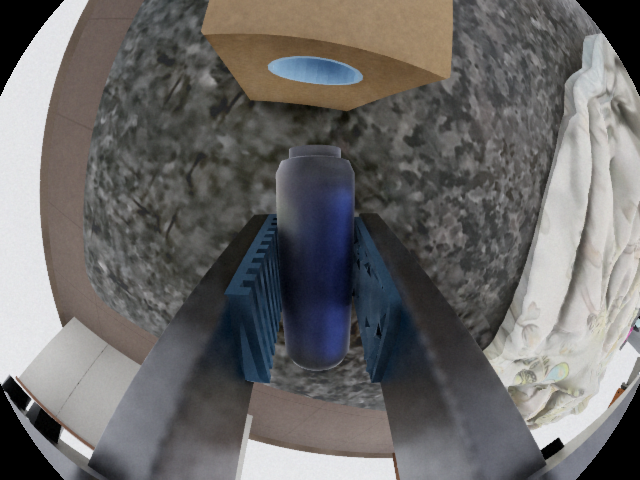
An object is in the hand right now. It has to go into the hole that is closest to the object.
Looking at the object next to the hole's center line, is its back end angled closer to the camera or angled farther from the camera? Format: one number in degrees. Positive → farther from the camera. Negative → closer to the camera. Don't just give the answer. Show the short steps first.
If it were straight, the object would be seen about 91° from end-on
It's seen about 81° from end-on
Its back end leans 91 - 81 = 10° closer to the camera, so its leading end points farther from the camera
So: -10
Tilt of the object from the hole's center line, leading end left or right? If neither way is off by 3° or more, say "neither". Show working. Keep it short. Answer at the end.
Leading end at [314, 149]
50 mm back along its center line: [316, 317]
If it were straight, that would be at [297, 301]
The difference has a component of 19.1 px right
At about 3.04 px/mm, that's 19.1 / 3.04 = 6.3 mm
Its back end leans asin(6.3 / 50) = 7° that way, so its leading end points left
So: left
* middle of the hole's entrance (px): [315, 72]
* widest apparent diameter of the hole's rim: 85 px
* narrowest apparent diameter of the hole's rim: 24 px
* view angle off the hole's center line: 73°
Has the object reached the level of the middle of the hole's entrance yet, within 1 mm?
no
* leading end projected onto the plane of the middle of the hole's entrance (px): [325, 74]
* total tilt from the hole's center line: 13°
